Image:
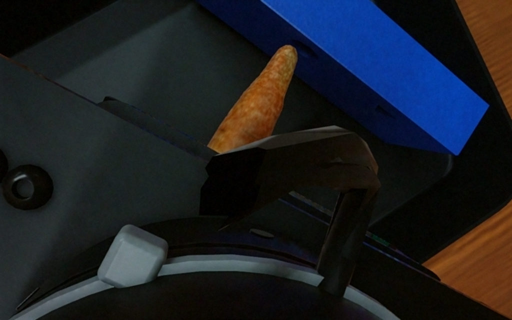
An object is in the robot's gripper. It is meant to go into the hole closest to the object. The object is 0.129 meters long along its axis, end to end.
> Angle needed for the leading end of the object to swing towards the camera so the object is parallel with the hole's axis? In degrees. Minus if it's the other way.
+4

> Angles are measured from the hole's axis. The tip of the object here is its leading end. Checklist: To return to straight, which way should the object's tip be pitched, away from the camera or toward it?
The tip should be pitched 4° toward the camera.

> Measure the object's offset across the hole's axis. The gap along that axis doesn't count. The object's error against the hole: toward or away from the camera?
Toward

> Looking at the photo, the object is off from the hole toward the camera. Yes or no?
Yes

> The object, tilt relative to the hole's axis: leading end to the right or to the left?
left
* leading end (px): (292, 45)
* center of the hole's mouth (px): (303, 49)
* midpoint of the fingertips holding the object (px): (189, 233)
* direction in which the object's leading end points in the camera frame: [0.46, -0.89, 0.09]
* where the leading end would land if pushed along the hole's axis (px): (296, 38)
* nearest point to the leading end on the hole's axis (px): (299, 56)
